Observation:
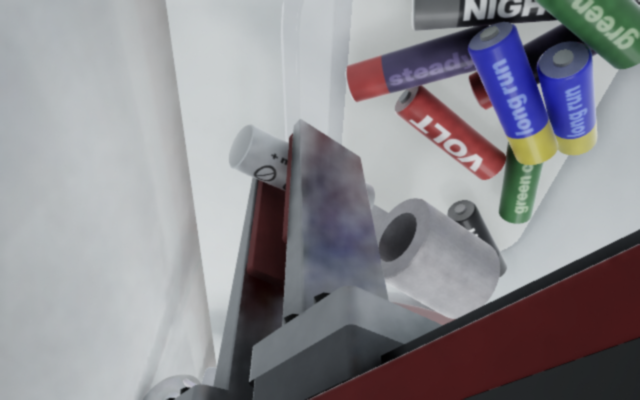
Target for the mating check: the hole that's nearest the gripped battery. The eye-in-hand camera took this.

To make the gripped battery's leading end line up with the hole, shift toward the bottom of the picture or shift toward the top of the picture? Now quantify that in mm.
4.0 mm down
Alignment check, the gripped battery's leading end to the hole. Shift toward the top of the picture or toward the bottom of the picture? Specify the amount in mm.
4.0 mm down
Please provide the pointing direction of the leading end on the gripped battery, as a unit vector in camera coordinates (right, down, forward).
[0.78, 0.34, 0.53]
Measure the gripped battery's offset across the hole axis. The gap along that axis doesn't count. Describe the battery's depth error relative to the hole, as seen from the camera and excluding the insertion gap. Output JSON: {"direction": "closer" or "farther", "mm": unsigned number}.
{"direction": "farther", "mm": 2.5}
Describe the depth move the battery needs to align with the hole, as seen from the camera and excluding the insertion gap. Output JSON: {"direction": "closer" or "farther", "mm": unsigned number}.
{"direction": "closer", "mm": 2.5}
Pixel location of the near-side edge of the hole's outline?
(409, 245)
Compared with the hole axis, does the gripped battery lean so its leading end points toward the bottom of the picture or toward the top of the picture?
up
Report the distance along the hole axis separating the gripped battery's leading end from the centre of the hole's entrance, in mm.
16.4
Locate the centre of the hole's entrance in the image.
(396, 236)
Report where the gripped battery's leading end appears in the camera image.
(365, 203)
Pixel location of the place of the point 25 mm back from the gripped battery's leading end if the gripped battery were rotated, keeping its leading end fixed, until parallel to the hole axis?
(307, 166)
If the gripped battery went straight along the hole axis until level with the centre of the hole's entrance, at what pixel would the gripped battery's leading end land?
(399, 225)
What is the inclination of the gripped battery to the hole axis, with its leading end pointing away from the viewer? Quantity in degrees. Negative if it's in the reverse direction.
+13
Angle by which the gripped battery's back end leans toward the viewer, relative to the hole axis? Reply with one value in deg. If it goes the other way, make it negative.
+13
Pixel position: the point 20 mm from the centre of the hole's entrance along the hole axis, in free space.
(353, 209)
